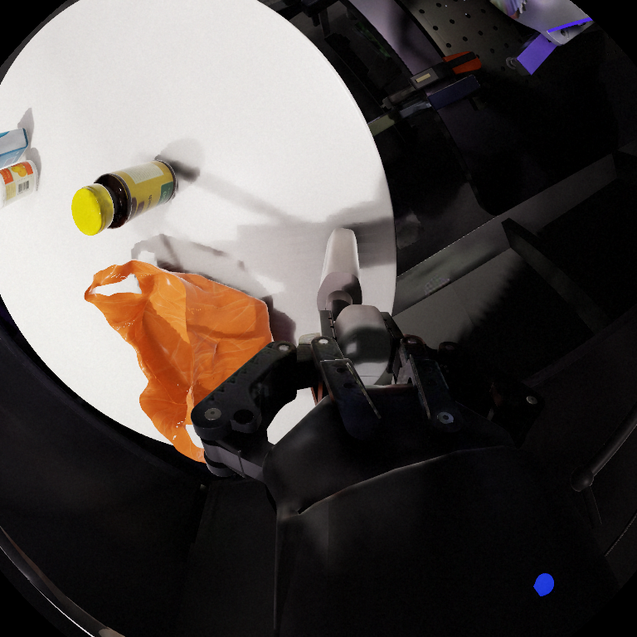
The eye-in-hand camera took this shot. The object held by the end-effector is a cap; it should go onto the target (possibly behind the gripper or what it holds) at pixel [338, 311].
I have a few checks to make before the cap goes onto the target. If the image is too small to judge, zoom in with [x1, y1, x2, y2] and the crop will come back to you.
[280, 280, 400, 400]
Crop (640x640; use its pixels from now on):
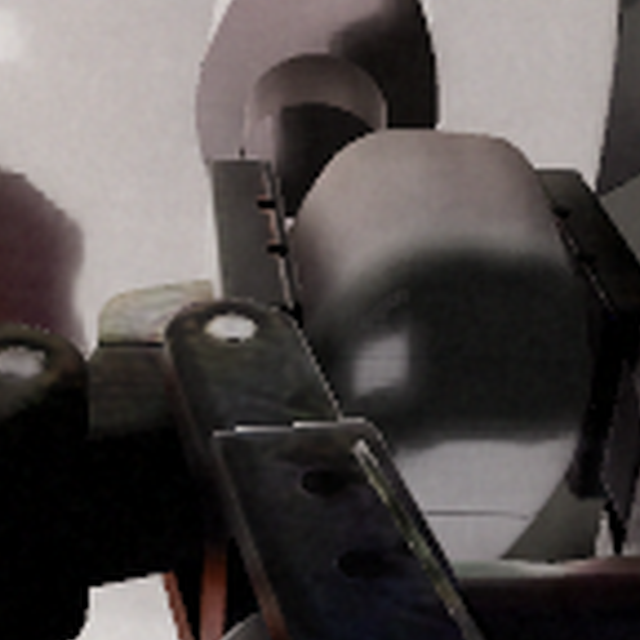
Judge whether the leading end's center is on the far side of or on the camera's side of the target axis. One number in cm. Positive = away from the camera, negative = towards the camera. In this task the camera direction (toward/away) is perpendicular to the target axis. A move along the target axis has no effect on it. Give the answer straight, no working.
+0.08
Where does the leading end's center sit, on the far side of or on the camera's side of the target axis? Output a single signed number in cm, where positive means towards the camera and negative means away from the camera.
-0.08
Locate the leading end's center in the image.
(406, 307)
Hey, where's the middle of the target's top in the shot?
(313, 166)
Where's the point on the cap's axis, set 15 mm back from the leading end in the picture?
(427, 400)
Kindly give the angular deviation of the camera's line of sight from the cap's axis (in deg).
40
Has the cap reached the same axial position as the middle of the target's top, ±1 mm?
No
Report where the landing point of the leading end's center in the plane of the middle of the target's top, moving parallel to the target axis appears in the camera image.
(404, 173)
